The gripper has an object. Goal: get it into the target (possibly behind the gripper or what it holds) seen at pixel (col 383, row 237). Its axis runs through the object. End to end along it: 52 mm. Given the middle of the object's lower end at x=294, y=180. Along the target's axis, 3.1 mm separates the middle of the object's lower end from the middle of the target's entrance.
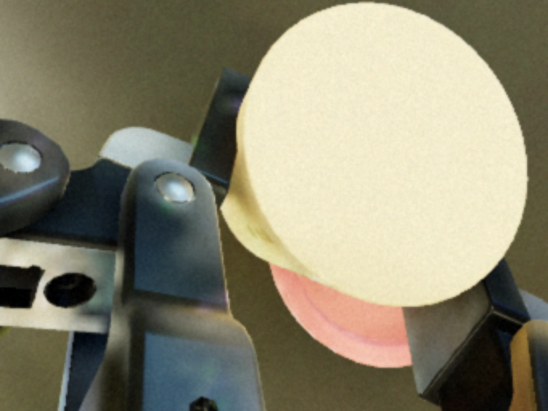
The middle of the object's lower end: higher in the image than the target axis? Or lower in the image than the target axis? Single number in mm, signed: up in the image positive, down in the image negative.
14
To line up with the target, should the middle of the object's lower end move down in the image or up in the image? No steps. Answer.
Down
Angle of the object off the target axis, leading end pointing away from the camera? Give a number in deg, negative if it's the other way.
-2.0
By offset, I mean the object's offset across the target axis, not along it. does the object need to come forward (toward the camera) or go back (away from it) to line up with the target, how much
back, 21 mm
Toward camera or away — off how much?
21 mm toward the camera.
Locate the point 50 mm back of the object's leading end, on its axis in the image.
x=384, y=142
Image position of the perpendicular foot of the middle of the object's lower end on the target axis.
x=389, y=238
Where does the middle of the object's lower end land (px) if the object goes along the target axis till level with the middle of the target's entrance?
x=291, y=181
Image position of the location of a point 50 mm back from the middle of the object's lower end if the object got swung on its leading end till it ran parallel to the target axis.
x=377, y=156
